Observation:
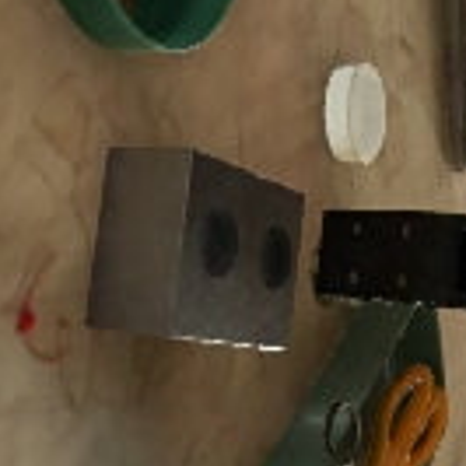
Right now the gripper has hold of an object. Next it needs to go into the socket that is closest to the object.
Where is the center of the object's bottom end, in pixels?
[321, 277]
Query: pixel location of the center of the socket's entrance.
[276, 257]
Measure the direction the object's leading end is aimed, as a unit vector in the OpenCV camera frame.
[-0.85, 0.13, 0.50]
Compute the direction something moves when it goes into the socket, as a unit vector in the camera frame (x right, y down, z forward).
[-0.81, -0.01, 0.58]
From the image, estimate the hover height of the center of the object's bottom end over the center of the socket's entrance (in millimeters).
17.2
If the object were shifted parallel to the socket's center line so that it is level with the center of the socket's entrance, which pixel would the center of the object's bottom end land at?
[274, 273]
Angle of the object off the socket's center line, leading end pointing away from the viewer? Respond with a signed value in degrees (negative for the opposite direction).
-4
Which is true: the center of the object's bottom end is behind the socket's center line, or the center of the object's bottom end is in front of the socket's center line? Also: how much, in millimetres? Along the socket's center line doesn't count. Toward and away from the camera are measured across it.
Hard to tell from this view: somewhere between 5.0 mm in front and 6.0 mm behind. A closer look or another angle would help.
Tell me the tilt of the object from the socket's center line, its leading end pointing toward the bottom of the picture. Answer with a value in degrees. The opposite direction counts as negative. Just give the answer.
+9
